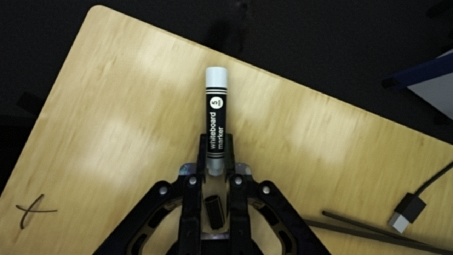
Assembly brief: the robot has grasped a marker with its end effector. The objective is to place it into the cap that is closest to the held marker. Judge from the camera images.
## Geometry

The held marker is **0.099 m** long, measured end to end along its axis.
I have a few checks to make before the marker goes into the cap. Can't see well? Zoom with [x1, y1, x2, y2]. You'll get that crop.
[180, 120, 290, 230]
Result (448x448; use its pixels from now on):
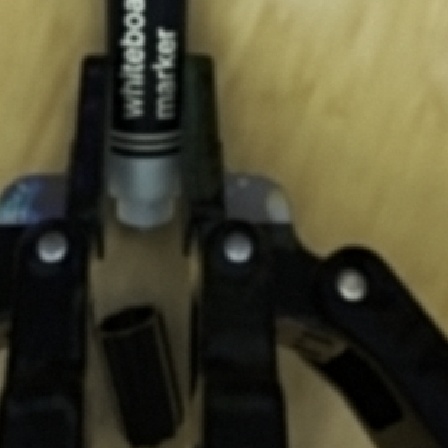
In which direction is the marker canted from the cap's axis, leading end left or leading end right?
Left
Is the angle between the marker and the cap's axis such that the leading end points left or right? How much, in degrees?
Left, 13°
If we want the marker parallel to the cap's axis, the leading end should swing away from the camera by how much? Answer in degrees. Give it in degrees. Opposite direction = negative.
-13
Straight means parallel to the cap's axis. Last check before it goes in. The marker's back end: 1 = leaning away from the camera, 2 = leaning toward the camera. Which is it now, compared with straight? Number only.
2
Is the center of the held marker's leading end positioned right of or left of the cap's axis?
Right
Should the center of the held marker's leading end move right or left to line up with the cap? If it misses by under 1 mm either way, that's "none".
Left
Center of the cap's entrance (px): [127, 319]
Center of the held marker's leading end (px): [145, 231]
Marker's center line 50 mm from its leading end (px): [147, 20]
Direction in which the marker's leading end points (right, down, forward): [-0.02, 0.99, 0.15]
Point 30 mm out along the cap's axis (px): [96, 192]
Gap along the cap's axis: 18 mm
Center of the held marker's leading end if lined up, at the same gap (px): [108, 241]
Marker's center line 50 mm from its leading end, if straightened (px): [94, 25]
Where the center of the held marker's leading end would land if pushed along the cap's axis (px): [163, 308]
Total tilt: 19°
